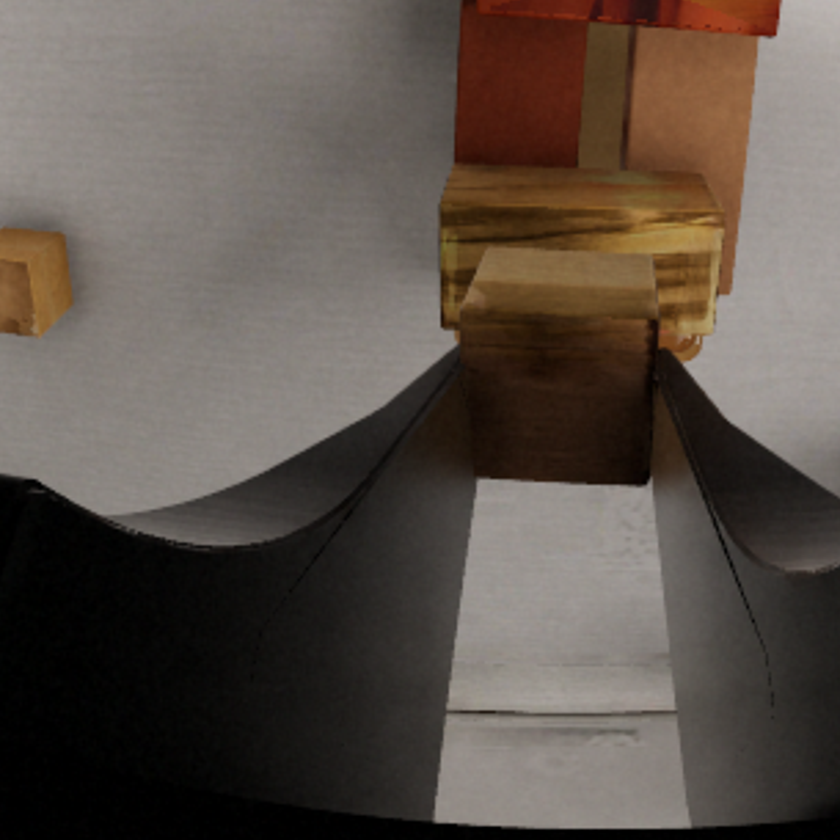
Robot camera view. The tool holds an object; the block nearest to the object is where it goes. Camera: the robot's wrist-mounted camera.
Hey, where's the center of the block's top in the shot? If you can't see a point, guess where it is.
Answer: [581, 273]
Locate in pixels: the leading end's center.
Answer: [567, 326]
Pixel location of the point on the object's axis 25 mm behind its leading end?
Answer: [558, 391]
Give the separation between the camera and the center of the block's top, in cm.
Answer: 18.9 cm
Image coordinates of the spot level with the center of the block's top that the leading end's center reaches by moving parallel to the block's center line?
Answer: [562, 263]
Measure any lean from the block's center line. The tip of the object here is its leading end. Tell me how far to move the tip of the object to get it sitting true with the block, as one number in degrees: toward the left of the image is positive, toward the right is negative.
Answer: 5°
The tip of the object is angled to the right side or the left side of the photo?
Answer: It is angled to the right side.
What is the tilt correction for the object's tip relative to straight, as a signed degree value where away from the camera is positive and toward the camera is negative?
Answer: -3°
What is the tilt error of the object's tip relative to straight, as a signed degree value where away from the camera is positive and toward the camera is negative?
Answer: +3°
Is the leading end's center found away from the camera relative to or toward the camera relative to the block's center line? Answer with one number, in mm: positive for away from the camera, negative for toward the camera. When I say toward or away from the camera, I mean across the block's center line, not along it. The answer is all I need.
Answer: -2
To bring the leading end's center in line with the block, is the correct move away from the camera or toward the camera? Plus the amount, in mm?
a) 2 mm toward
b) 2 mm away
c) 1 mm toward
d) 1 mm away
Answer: b
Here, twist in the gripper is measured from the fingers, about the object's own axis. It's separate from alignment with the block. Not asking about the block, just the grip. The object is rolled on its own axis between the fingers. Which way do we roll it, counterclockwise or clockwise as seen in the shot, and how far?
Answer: Counterclockwise, 2°
